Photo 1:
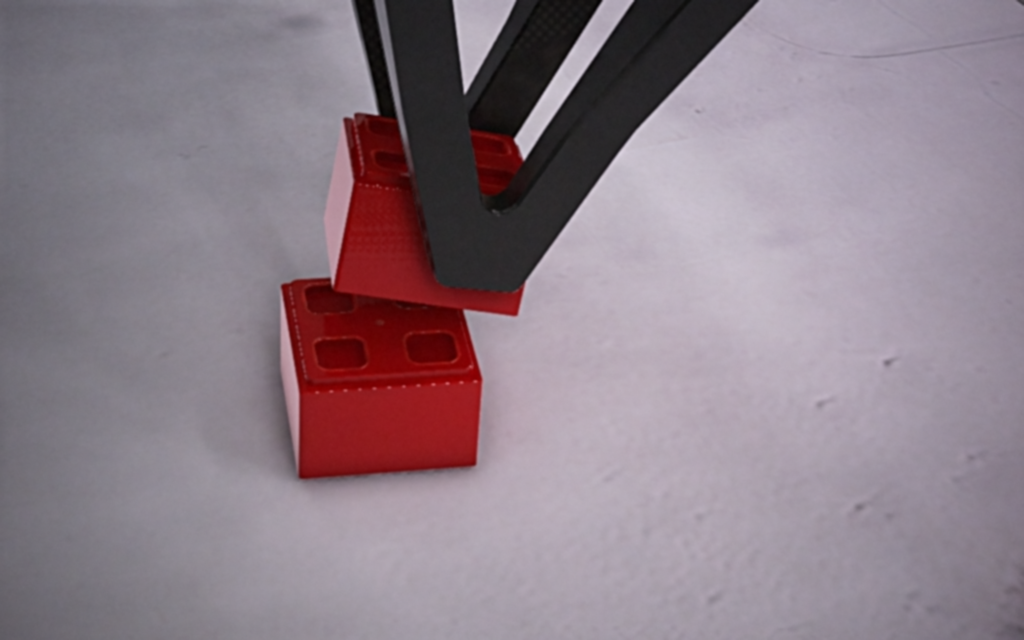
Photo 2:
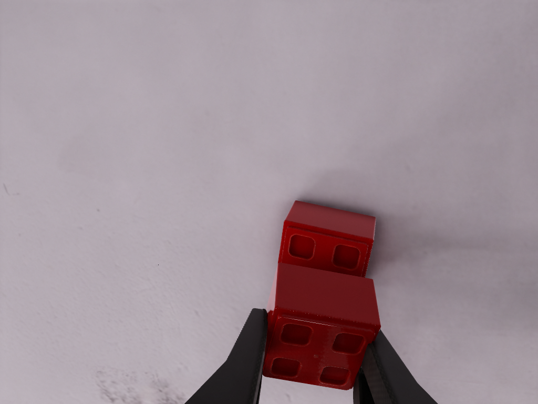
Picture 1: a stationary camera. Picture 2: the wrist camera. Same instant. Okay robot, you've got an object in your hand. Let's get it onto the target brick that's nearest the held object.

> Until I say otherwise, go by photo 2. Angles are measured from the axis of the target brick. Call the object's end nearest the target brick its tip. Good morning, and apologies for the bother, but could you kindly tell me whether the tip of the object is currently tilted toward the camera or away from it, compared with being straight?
Toward
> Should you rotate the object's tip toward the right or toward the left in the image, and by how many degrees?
Toward the right, 12°
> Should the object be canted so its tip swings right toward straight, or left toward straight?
Right
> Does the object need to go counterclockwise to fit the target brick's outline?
Yes
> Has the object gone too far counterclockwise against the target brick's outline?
No
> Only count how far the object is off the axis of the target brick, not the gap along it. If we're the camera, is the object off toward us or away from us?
away from us
